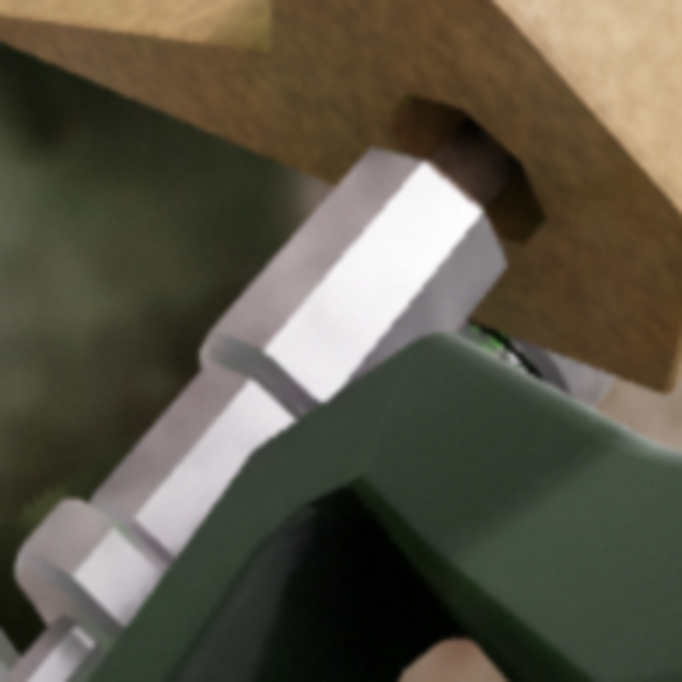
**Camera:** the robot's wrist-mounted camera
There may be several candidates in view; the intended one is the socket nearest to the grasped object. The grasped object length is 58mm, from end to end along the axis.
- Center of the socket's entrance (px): (465, 169)
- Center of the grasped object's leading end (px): (435, 211)
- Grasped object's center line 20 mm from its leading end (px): (240, 447)
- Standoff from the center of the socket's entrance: 5.4 mm
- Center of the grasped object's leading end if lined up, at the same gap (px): (417, 224)
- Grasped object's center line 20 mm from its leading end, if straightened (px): (234, 441)
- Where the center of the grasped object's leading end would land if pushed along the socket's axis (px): (483, 156)

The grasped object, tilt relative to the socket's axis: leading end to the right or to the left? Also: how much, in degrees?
1 degree left

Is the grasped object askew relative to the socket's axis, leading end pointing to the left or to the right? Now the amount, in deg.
1 degree left

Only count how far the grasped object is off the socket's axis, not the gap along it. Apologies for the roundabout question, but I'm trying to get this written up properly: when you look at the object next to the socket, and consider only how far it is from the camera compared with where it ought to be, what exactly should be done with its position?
Move it farther from the camera

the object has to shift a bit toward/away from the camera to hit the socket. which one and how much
away, 3.3 mm
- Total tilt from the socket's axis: 1 degree
